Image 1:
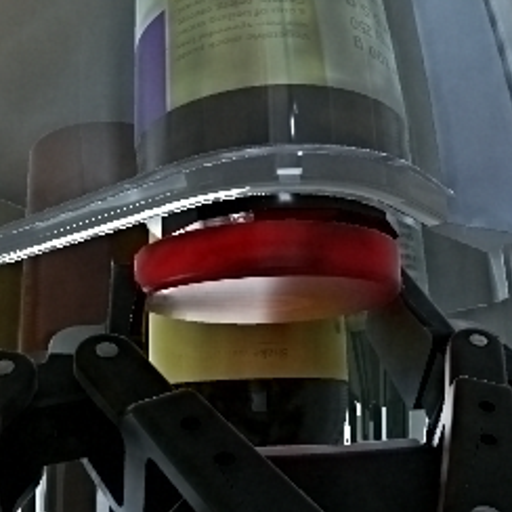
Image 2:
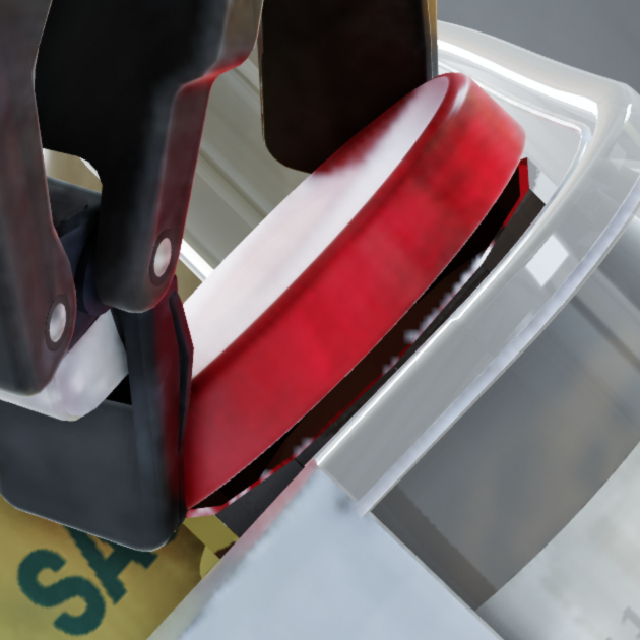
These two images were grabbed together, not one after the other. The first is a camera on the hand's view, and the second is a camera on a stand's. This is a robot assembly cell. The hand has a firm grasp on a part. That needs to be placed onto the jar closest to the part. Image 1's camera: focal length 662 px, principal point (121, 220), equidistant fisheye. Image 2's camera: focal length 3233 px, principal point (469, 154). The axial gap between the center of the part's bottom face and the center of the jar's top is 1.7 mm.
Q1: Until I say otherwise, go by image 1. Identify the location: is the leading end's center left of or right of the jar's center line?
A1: left
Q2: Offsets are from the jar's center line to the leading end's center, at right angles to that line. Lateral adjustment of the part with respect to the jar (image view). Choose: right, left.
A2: Right
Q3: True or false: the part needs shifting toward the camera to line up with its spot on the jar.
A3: True
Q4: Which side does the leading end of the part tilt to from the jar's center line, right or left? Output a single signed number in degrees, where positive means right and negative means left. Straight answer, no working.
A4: +1.1
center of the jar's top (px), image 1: (279, 248)
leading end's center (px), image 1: (267, 259)
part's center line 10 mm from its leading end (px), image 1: (268, 300)
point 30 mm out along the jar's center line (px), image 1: (285, 375)
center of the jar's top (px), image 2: (352, 334)
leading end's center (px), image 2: (331, 326)
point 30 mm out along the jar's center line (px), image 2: (164, 154)
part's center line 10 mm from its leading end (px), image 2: (270, 266)
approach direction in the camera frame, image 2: [0.71, 0.69, 0.16]
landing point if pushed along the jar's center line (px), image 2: (342, 336)
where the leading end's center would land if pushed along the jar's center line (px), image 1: (266, 252)
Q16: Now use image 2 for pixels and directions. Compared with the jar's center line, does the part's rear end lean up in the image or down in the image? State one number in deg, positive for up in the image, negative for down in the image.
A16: +0.6
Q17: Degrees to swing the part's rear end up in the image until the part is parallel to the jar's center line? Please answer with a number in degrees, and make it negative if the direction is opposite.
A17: -0.6
